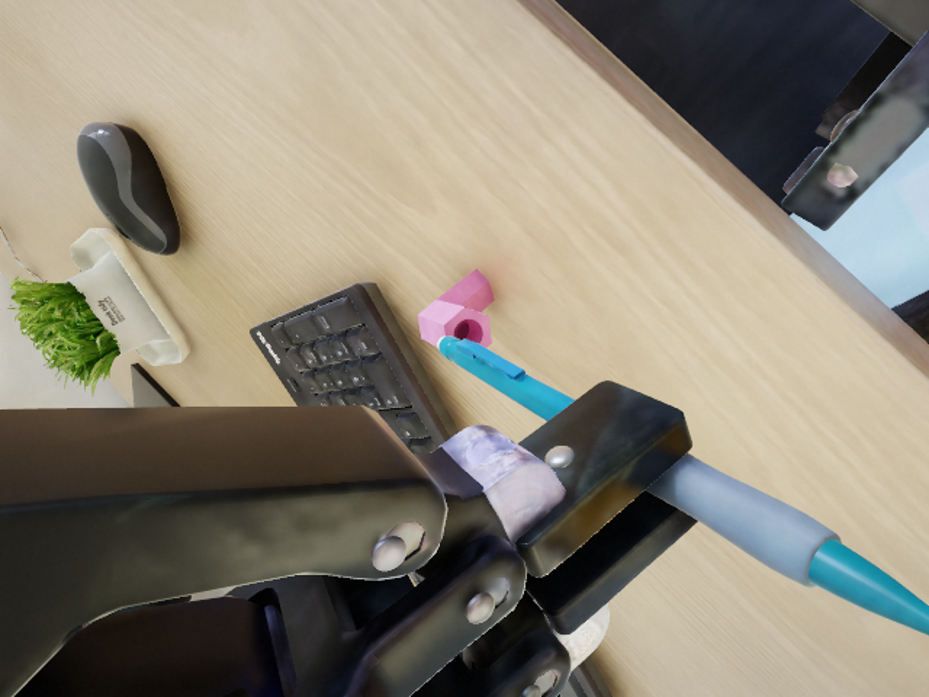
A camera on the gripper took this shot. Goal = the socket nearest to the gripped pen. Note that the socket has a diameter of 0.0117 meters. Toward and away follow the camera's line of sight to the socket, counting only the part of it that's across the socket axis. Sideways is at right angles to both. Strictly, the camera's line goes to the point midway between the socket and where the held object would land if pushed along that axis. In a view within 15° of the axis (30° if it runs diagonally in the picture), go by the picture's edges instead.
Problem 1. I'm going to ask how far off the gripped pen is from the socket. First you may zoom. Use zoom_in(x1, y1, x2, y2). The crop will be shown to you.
zoom_in(370, 280, 520, 430)
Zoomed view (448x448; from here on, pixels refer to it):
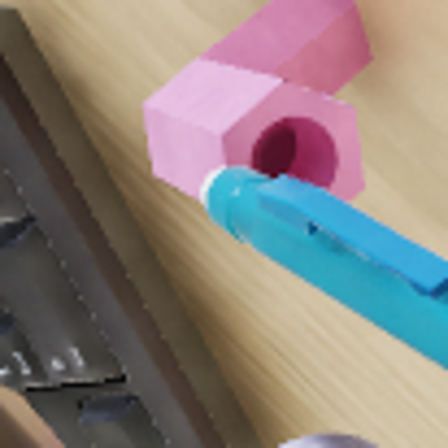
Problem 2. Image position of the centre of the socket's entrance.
(294, 162)
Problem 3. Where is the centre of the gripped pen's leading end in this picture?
(223, 191)
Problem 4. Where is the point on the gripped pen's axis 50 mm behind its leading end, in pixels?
(432, 311)
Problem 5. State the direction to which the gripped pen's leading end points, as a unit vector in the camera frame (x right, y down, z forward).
[-0.43, -0.23, 0.87]
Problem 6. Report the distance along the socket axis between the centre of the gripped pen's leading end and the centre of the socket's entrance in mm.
1.2 mm
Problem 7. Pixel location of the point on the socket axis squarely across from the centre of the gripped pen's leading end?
(297, 163)
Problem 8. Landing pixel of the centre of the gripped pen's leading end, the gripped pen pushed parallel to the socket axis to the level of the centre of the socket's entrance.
(220, 189)
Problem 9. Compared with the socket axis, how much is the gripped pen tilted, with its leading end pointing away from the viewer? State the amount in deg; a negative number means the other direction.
-7
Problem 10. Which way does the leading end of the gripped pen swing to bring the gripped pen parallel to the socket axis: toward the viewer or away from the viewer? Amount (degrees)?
Away, 7 deg
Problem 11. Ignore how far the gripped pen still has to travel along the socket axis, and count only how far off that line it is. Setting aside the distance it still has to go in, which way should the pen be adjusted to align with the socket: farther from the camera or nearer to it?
Farther
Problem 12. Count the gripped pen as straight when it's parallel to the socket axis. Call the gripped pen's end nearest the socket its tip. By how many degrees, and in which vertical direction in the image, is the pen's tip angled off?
2° up
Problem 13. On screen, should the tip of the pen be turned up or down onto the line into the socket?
down
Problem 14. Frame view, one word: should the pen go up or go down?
up
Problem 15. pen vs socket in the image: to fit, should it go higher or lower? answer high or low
high
